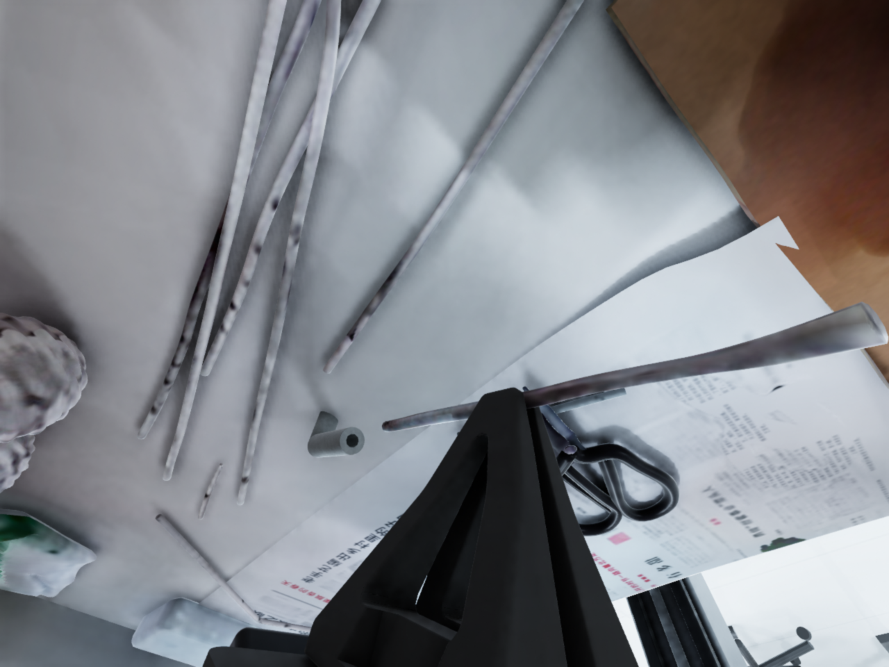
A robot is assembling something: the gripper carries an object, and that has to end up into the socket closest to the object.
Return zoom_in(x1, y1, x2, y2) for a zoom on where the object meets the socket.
zoom_in(320, 370, 440, 490)
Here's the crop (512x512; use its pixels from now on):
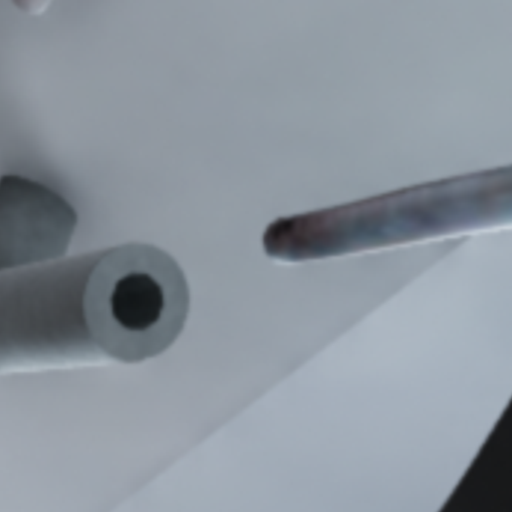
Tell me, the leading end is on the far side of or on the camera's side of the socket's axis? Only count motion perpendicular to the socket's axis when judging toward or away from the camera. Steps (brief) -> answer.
Leading end at (282, 241), socket at (137, 301)
Gap along the axis ≈ 25.2 mm
Pushed straight in, it lands at (174, 261)
Its miss has a component of 41.5 px away from the camera
Scale that way ≈ 8.22 px/mm
Offset = 41.5 / 8.22 = 5.0 mm
=> Far side
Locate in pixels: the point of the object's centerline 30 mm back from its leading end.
(443, 208)
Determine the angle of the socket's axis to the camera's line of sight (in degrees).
25°
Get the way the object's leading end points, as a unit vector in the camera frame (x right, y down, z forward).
[-0.59, 0.28, 0.76]
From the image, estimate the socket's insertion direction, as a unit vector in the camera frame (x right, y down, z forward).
[-0.60, 0.27, 0.75]
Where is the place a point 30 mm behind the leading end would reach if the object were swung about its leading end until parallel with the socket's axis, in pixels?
(445, 211)
